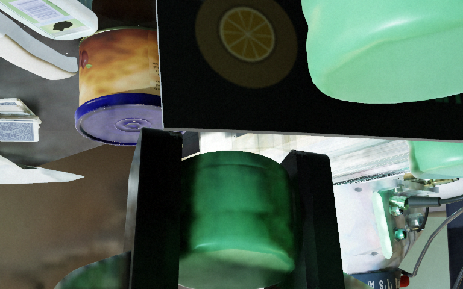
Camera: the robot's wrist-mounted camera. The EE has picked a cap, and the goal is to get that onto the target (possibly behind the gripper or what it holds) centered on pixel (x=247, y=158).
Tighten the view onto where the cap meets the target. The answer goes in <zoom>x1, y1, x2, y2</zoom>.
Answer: <zoom>80, 19, 350, 289</zoom>
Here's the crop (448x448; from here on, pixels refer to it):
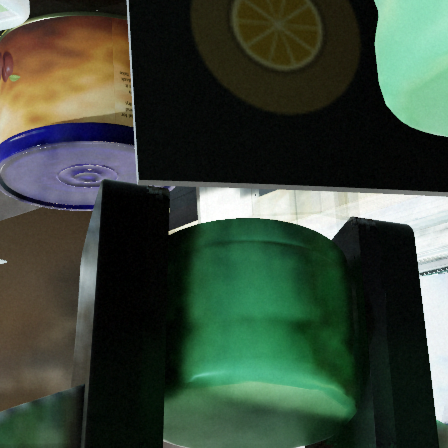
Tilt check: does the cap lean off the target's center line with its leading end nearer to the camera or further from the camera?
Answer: Further
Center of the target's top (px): (278, 230)
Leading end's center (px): (243, 272)
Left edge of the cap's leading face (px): (140, 276)
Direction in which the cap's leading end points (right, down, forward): [-0.02, -0.84, 0.55]
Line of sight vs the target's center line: 78.4°
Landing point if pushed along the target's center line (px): (241, 233)
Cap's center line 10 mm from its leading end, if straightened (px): (249, 355)
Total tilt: 20.1°
